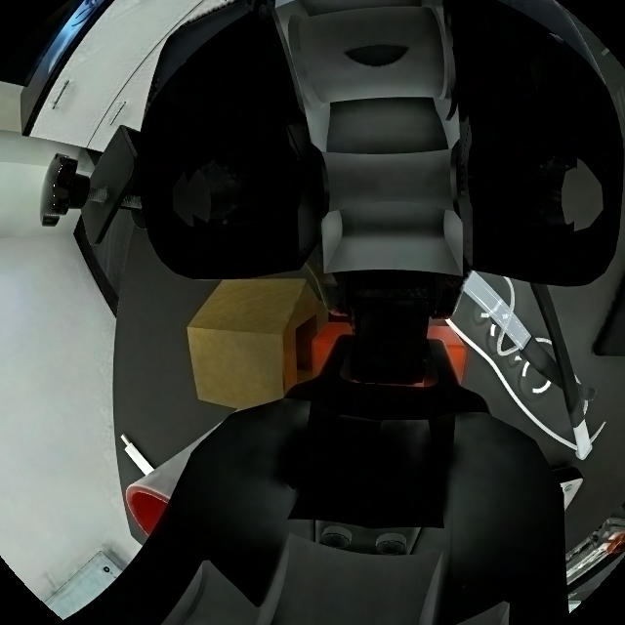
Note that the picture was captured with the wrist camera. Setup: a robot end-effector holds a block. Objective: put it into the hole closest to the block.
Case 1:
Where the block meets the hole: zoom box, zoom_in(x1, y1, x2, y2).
zoom_in(240, 180, 520, 460)
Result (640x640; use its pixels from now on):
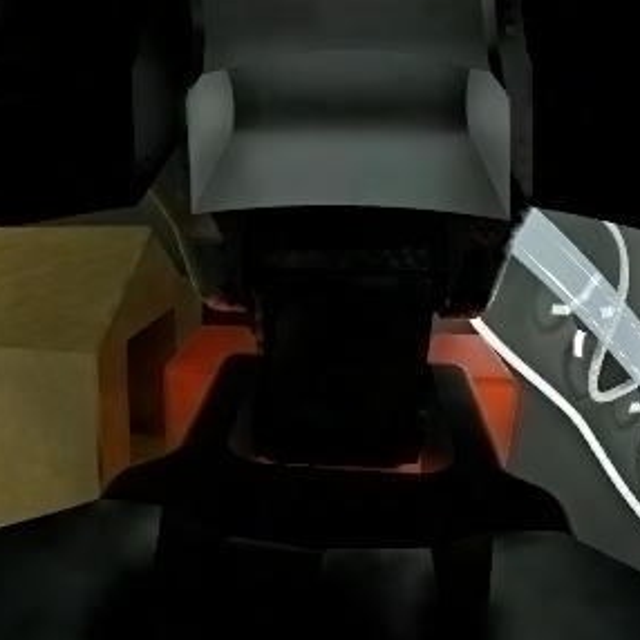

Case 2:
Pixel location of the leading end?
(184, 412)

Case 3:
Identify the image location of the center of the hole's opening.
(155, 396)

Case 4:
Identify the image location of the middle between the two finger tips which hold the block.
(340, 436)

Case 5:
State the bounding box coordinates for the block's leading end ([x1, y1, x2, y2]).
[161, 323, 202, 512]

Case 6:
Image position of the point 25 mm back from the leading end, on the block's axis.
(309, 420)

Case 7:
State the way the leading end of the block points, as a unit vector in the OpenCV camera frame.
[-0.96, -0.03, 0.28]

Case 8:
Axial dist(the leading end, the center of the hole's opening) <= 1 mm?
No

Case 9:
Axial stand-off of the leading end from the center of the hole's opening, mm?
5.1 mm

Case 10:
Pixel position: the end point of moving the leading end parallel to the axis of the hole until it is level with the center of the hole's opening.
(160, 410)

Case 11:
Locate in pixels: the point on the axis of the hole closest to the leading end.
(180, 398)

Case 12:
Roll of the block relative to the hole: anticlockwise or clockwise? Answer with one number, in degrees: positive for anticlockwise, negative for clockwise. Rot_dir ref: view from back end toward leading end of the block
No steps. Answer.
1.4

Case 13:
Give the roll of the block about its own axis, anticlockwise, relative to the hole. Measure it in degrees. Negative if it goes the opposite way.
1.4

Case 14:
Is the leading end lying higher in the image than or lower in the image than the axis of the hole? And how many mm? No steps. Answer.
Lower, 2.7 mm

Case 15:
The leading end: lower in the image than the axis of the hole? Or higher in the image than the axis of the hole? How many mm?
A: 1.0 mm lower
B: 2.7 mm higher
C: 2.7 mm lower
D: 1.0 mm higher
C

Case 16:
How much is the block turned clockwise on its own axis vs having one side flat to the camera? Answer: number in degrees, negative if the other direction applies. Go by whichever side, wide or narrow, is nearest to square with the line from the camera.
-23.3

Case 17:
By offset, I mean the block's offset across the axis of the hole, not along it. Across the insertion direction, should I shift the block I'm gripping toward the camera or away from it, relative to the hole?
I should shift it toward the camera.

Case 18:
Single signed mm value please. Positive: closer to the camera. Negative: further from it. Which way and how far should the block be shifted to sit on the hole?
4.4
